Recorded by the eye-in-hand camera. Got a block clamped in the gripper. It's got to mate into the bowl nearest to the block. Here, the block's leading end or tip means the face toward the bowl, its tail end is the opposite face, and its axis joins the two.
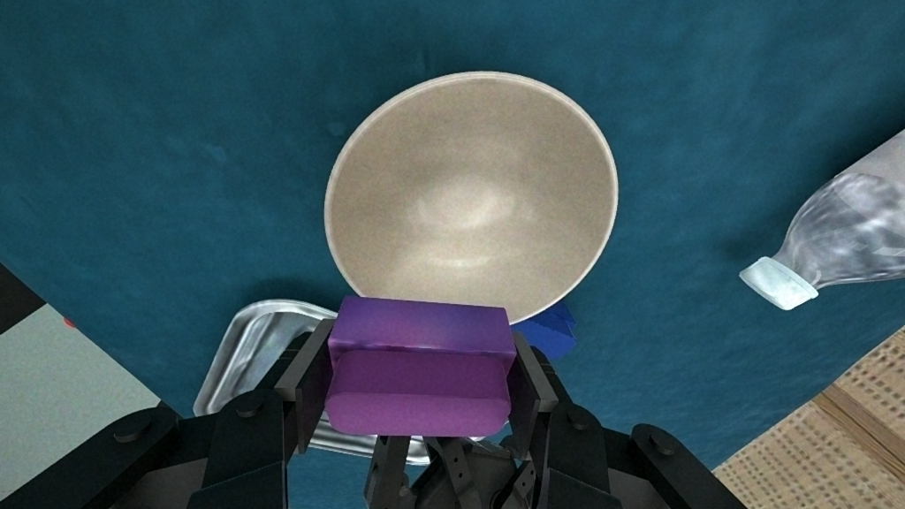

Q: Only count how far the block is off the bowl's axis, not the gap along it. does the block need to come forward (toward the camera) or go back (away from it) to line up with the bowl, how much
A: forward, 25.9 mm
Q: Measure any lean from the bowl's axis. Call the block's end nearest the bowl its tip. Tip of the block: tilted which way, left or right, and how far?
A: 3.8° to the right
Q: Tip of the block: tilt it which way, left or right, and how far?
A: 3.8° to the left
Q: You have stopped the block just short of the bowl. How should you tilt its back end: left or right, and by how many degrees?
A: Right, 3.8°
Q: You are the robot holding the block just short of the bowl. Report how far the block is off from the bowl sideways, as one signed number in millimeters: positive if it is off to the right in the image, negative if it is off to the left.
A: -24.8 mm
